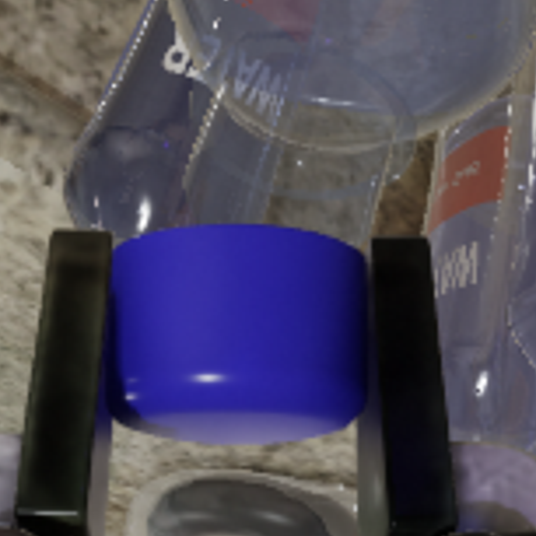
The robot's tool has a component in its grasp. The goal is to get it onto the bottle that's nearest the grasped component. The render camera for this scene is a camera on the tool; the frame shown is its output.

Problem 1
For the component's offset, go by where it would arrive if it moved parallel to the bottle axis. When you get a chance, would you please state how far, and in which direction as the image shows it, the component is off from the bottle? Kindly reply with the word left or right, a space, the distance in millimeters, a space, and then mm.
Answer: left 2.1 mm
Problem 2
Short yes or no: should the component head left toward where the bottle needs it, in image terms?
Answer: No
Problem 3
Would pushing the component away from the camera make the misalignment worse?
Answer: No
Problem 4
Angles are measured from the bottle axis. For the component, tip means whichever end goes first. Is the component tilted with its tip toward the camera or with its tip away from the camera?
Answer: It's tilted 13° with its tip toward the camera.
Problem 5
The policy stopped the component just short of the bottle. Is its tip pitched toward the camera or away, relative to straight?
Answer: Its tip is pitched toward the camera.
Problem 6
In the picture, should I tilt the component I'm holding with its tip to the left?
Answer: No
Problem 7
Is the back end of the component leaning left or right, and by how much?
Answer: Right, 16°
